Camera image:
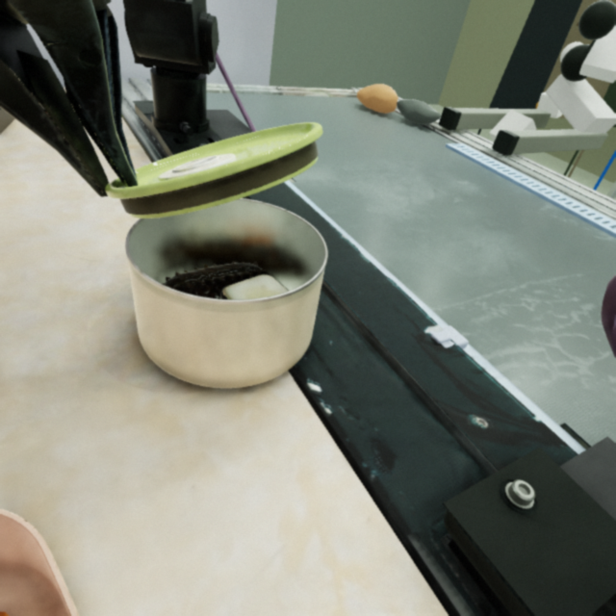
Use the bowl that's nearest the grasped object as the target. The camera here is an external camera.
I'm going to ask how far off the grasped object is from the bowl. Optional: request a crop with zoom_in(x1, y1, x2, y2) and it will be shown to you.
zoom_in(0, 60, 350, 410)
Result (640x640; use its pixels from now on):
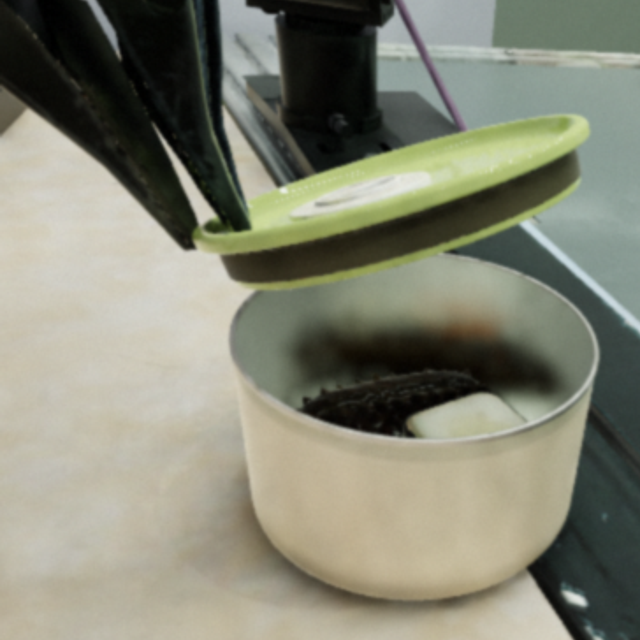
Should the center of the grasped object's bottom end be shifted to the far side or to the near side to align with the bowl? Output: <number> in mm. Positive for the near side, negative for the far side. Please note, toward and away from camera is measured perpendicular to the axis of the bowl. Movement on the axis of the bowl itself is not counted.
8.0
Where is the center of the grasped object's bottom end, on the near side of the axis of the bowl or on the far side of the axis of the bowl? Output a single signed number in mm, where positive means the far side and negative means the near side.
8.0
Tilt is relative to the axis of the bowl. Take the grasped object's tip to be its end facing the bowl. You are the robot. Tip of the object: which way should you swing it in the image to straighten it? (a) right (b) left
b
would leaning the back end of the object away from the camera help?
no
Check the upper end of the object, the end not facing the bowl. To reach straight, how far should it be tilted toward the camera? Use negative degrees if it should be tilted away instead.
13°
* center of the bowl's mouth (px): [421, 332]
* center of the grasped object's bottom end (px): [409, 224]
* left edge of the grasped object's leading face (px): [239, 272]
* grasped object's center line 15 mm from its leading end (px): [392, 173]
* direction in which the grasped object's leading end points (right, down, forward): [0.24, 0.85, 0.46]
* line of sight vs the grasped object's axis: 81°
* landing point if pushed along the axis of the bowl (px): [406, 319]
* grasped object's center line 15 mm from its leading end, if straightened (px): [411, 174]
